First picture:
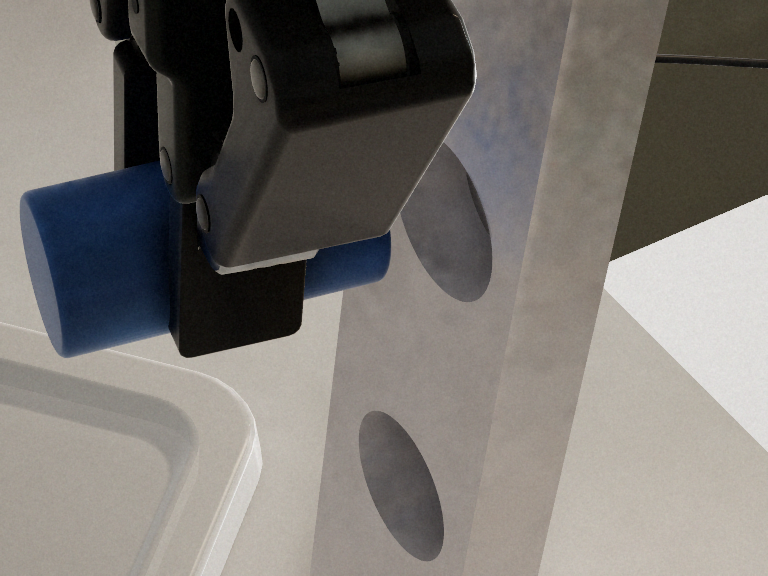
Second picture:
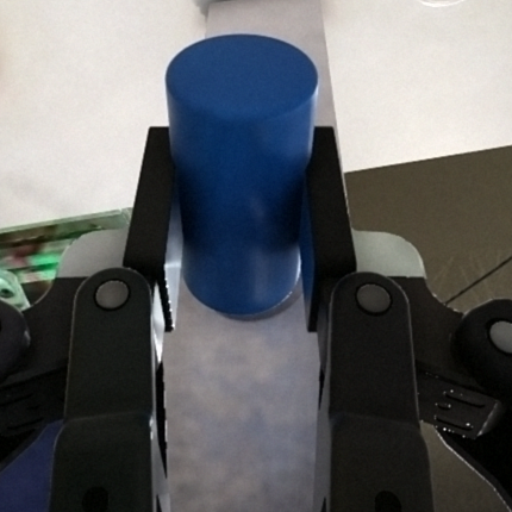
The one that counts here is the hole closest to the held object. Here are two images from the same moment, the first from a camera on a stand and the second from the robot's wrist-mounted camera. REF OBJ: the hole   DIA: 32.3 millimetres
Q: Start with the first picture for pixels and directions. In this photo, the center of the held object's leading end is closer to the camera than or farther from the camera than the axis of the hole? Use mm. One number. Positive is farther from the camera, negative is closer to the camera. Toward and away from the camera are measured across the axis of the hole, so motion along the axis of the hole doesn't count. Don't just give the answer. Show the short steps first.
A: The first picture: leading end at (364, 199), hole at (442, 216)
The second picture: leading end at (240, 267), hole at (253, 268)
Let g be the gap along the axis, d the offset away from the first picture's camera, and s the offset downward in the first picture
s ≈ -7.5 mm
In the first picture it looks 11.6 mm out along the axis: 0.9 g + 0.45 d = 11.6
In the second picture it looks -2.9 mm across the axis (right is positive): 0.81 d - 0.58 s = -2.9
Solving: g = 17.4 mm, d = -9.0 mm
Final answer: -9.0
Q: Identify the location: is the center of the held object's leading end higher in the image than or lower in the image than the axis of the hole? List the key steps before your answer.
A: Leading end at (364, 199), hole at (442, 216)
Gap along the axis ≈ 17.4 mm
Pushed straight in, it lands at (449, 169)
Its miss has a component of 42.5 px up in the image
Scale that way ≈ 5.64 px/mm
Offset = 42.5 / 5.64 = 7.5 mm
Final answer: Higher
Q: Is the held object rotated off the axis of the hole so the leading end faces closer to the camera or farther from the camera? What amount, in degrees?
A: Closer, 10°
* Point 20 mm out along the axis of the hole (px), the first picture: (346, 251)
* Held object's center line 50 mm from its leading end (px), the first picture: (84, 265)
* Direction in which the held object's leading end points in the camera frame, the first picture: [0.94, -0.23, 0.26]
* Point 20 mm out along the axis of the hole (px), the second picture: (239, 223)
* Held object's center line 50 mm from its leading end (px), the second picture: (241, 101)
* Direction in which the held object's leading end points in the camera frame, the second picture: [0.01, 0.79, 0.61]
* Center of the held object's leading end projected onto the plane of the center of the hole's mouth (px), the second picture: (252, 305)
